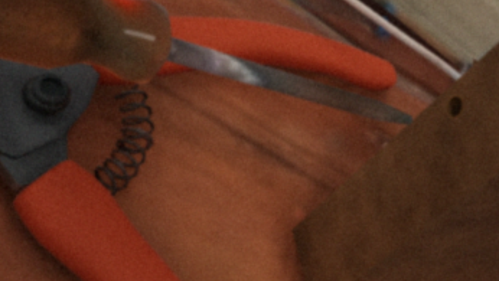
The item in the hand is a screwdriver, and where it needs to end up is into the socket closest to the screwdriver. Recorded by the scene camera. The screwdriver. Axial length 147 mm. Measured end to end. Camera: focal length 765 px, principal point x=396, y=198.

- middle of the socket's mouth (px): x=454, y=106
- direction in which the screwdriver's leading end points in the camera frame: [0.69, 0.12, 0.71]
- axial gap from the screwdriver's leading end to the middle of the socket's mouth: 15 mm
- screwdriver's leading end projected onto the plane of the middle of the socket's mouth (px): x=449, y=130
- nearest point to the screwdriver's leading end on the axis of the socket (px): x=414, y=94
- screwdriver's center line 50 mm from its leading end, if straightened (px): x=228, y=72
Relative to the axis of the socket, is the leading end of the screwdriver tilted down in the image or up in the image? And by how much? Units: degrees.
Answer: down, 1°
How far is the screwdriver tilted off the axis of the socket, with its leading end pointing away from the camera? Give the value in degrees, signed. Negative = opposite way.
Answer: +1
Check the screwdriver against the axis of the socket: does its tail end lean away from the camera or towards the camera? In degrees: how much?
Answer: towards, 1°
